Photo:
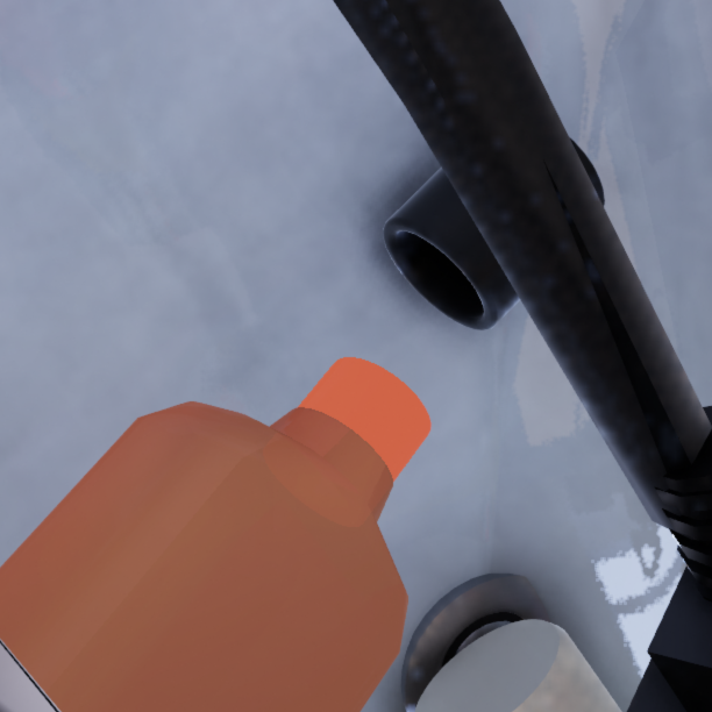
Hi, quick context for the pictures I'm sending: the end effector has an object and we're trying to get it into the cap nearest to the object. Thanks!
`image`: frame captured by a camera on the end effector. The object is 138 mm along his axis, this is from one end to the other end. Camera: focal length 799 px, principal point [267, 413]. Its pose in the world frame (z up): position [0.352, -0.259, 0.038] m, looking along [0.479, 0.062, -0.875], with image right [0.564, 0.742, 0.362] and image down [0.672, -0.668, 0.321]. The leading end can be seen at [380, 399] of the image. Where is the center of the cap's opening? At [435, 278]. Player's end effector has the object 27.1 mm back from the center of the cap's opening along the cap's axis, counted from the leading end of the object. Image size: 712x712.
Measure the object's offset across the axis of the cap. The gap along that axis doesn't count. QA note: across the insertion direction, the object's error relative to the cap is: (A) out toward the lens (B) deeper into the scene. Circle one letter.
A
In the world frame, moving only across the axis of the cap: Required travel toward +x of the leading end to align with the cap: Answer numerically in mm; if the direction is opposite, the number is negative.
-4.6
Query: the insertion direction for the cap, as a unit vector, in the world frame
[-0.04, 1.00, -0.04]
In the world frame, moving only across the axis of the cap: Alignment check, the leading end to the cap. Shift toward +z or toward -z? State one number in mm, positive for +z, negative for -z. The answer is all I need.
-9.9
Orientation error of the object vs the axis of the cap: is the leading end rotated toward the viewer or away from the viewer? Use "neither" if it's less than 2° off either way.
away
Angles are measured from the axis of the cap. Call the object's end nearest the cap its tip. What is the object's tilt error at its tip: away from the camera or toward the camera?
The tip is off by 16° away from the camera.
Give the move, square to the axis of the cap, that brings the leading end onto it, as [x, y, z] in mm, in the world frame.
[-4.6, -0.5, -9.9]
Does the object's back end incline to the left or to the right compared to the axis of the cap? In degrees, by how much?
right, 6°
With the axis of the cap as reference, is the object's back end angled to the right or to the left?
right
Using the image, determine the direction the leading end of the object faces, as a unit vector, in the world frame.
[0.03, 0.95, -0.31]
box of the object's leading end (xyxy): [332, 356, 431, 439]
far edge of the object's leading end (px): [363, 416]
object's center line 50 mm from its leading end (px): [220, 603]
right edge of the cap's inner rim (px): [479, 320]
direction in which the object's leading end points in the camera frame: [0.60, -0.72, 0.35]
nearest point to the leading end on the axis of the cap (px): [343, 370]
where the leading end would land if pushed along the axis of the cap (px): [475, 302]
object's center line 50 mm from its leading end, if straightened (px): [198, 583]
